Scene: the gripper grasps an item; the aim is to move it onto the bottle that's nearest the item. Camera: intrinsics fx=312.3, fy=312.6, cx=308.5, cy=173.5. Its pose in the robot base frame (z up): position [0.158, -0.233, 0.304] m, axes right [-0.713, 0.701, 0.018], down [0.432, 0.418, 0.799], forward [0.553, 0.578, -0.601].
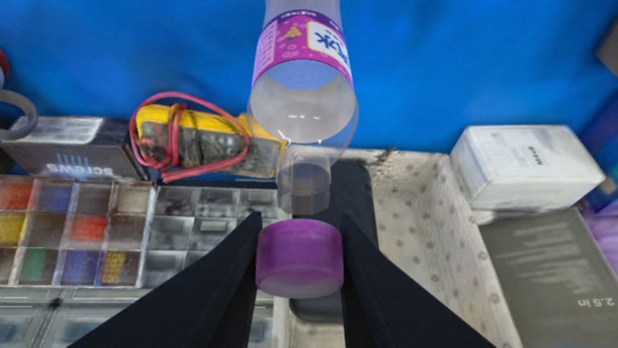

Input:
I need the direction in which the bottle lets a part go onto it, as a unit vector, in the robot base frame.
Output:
[0.00, 0.00, -1.00]
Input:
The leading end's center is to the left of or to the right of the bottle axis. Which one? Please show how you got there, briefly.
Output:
Leading end at x=300, y=239, bottle at x=303, y=202
Gap along the axis ≈ 24.5 mm
Pushed straight on, it lands at x=299, y=183
Its miss has a component of 3.5 px left
Scale that way ≈ 2.34 px/mm
Offset = 3.5 / 2.34 = 1.5 mm
=> left
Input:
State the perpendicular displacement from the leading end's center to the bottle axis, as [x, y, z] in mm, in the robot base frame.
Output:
[9.2, 11.2, 0.0]
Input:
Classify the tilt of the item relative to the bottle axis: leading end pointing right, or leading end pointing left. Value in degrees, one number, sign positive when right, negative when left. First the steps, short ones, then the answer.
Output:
Leading end at x=300, y=239
10 mm back along its center line: x=299, y=265
If it were straight, that would be at x=300, y=266
The difference has a component of 0.2 px left
At about 2.92 px/mm, that's 0.2 / 2.92 = 0.1 mm
Its tail end leans asin(0.1 / 10) = 1° that way, so its leading end points right
=> 1
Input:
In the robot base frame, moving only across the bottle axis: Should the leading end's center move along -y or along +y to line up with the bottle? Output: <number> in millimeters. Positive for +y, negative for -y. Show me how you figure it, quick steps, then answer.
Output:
Move right ≈ 1.5 mm, along [-0.70, 0.71, 0.00]
Move to the far side ≈ 14.4 mm, along [0.71, 0.70, 0.00]
y: 1.5 × 0.71 + 14.4 × 0.7 = 11.1 mm
=> 11.1
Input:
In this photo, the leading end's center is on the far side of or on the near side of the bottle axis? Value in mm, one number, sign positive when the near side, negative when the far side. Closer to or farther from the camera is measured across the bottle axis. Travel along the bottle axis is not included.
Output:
14.4
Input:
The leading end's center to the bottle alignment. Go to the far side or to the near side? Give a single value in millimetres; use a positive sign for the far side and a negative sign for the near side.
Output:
14.4
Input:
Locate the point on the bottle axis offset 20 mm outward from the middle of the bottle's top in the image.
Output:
x=303, y=244
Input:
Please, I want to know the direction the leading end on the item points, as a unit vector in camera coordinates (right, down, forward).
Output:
[-0.01, -0.79, 0.61]
